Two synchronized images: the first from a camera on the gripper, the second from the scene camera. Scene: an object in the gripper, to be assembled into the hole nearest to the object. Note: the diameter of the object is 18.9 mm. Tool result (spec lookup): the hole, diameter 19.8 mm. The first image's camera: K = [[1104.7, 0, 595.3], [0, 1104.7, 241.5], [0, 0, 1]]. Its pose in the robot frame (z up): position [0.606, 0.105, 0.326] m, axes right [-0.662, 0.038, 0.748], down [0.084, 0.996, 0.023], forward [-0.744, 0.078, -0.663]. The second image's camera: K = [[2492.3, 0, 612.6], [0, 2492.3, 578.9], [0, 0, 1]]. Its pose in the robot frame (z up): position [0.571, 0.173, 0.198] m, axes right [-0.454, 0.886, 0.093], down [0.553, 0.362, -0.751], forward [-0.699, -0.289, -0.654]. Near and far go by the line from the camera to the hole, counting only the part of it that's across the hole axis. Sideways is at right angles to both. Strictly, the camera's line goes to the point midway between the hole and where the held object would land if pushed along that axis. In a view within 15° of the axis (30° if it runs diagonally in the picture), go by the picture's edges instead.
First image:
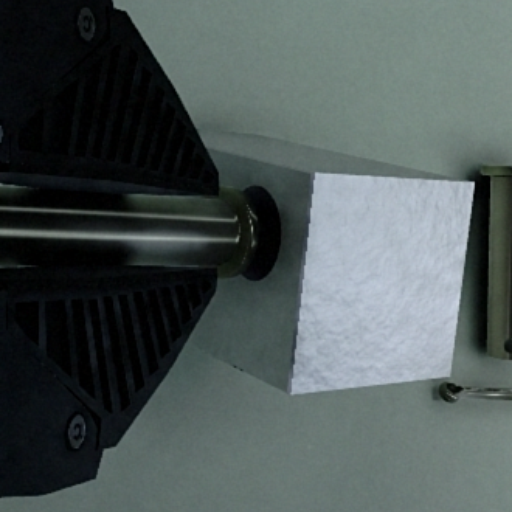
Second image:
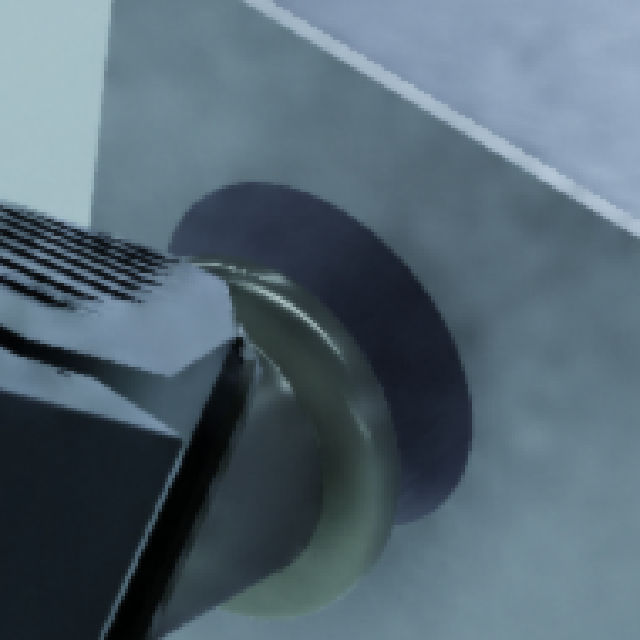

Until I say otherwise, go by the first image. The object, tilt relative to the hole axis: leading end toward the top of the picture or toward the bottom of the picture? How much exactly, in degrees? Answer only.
1° down
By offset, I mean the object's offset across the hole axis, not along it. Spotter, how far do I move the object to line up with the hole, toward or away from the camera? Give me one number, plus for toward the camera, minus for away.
+2 mm
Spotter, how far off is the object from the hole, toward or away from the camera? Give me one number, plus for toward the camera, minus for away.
-2 mm
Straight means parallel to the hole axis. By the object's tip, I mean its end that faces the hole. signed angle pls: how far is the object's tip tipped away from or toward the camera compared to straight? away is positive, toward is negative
+11°
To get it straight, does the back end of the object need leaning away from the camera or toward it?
Away from the camera
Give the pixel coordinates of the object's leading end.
(228, 232)
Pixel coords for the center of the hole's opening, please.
(254, 233)
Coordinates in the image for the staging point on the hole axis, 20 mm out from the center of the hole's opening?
(161, 232)
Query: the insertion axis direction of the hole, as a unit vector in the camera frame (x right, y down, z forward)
[0.66, 0.00, 0.75]
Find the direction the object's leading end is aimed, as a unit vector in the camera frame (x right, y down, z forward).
[0.51, 0.01, 0.86]
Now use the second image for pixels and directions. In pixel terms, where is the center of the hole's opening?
(313, 360)
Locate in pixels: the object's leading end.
(253, 431)
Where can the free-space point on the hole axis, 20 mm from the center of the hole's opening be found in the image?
(47, 560)
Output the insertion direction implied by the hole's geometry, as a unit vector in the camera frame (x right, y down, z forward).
[0.53, -0.52, 0.67]
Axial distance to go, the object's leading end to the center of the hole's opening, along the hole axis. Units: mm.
5 mm
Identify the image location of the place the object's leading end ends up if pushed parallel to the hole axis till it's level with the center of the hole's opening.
(312, 387)
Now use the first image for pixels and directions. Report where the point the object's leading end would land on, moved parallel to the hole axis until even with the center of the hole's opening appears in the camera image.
(249, 232)
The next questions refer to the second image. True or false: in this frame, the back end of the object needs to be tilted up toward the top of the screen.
False
